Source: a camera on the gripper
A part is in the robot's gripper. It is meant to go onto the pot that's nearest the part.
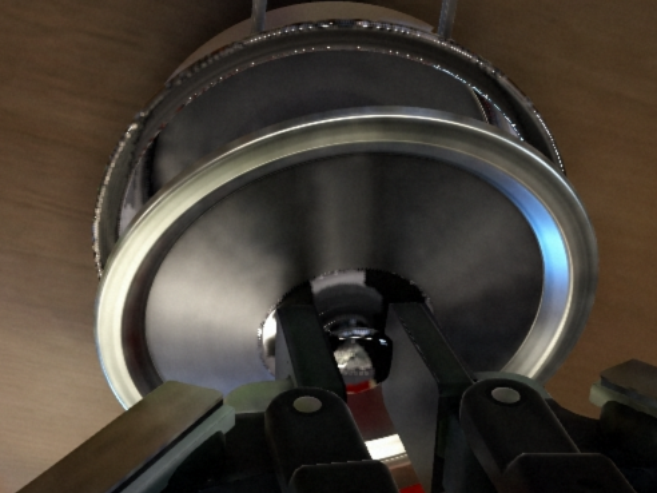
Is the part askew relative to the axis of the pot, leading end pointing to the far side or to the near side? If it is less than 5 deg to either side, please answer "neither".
near side
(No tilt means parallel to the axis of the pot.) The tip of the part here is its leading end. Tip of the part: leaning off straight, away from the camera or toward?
Toward
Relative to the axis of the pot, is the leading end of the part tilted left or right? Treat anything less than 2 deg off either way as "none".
left
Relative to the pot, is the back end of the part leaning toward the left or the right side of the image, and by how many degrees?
Toward the right side, 4 degrees
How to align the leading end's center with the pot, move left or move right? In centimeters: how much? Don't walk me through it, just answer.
0.2 cm left
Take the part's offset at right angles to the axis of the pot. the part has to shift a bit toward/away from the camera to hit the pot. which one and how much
toward, 4 mm
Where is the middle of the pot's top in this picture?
(328, 260)
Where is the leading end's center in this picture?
(343, 322)
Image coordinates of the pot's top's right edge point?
(571, 228)
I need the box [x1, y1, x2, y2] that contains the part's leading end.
[134, 140, 555, 450]
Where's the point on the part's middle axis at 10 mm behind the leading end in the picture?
(351, 358)
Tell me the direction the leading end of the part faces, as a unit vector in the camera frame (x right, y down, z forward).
[-0.08, -0.74, 0.66]
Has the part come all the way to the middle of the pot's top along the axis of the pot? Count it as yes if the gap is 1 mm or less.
no
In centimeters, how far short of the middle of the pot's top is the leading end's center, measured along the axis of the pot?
1.6 cm
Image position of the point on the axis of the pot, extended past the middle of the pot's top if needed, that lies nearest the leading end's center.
(333, 307)
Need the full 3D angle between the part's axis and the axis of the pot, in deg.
7
